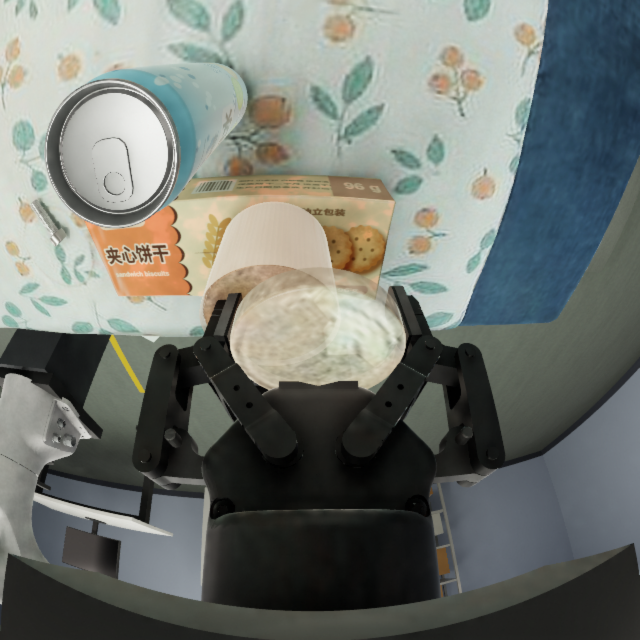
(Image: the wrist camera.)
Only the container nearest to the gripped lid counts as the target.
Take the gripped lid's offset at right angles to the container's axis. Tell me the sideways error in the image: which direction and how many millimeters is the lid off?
Right, 24.5 mm
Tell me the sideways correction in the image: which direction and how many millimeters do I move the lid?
Left, 24.5 mm
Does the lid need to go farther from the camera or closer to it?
Farther from the camera, by 10.1 mm.
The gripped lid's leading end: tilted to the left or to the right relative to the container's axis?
right
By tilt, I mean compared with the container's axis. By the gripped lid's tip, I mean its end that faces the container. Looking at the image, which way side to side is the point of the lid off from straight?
Right
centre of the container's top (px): [269, 320]
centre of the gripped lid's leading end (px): [317, 336]
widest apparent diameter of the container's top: 134 px
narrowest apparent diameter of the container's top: 96 px
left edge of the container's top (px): [204, 320]
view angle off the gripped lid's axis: 48.4°
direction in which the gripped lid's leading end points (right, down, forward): [-0.01, -0.71, 0.70]
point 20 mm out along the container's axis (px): [268, 348]
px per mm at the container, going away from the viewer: 1.3
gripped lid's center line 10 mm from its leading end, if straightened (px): [319, 352]
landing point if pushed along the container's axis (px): [315, 305]
